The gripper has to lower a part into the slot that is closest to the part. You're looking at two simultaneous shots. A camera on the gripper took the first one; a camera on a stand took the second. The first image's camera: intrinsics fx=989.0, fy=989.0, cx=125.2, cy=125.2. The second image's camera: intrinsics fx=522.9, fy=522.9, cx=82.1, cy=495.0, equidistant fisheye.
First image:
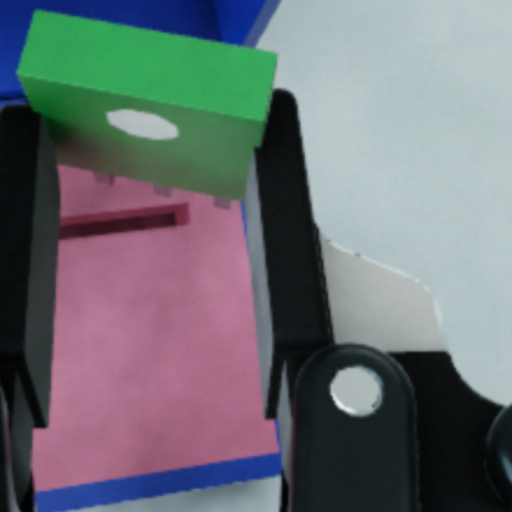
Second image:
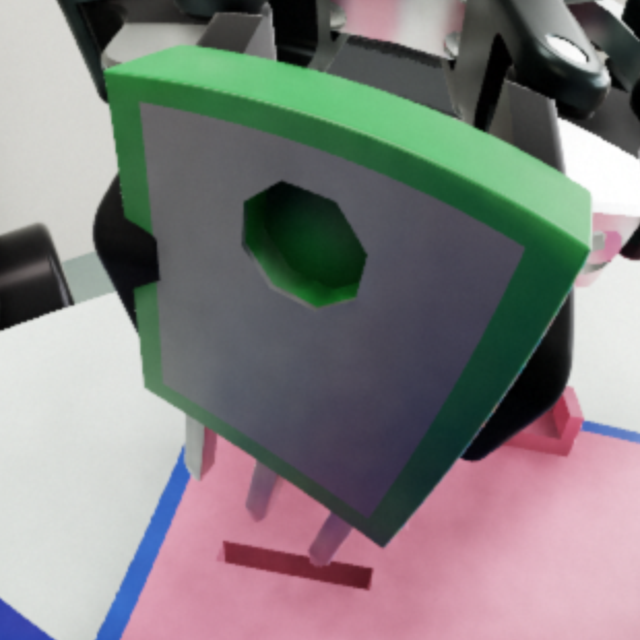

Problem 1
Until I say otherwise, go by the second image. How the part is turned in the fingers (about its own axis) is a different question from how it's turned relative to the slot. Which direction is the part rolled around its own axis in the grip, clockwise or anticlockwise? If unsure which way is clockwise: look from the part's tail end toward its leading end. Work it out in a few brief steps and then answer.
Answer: Across its leading end, its midline runs from (193, 474) to (320, 565)
Square in the fingers, that would run from (183, 488) to (329, 548)
So it's rolled about 15° clockwise
So: clockwise
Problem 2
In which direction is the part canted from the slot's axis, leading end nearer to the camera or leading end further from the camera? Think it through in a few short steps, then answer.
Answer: If it were straight, the part would be seen about 38° from end-on
It's seen about 27° from end-on
Its tail end leans 38 - 27 = 11° nearer to the camera, so its leading end points further from the camera
So: further
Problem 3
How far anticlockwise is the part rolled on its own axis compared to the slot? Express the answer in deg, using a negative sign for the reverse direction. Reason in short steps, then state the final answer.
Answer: Across its leading end, its midline runs from (193, 474) to (320, 565)
Matched to the slot, that would run from (180, 496) to (331, 540)
So it's rolled about 21° clockwise
So: -21
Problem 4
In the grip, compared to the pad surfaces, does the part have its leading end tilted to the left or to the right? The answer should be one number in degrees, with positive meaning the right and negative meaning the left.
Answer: -1
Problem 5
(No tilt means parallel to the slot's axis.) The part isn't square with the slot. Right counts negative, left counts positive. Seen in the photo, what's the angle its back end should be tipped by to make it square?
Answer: 10°
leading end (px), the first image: (165, 194)
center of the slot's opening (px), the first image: (124, 221)
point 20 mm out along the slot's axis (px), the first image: (142, 205)
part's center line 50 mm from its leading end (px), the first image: (148, 76)
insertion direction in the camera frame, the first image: [-0.15, 0.22, 0.96]
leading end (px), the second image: (256, 518)
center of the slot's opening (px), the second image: (294, 565)
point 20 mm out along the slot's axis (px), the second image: (299, 477)
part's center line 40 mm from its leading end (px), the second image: (319, 278)
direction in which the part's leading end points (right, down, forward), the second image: [0.16, 0.47, 0.87]
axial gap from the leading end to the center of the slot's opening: 13.1 mm
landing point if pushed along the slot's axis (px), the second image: (257, 570)
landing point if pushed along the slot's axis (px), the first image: (151, 205)
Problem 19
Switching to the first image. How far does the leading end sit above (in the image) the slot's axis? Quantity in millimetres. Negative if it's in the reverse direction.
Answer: 3.0
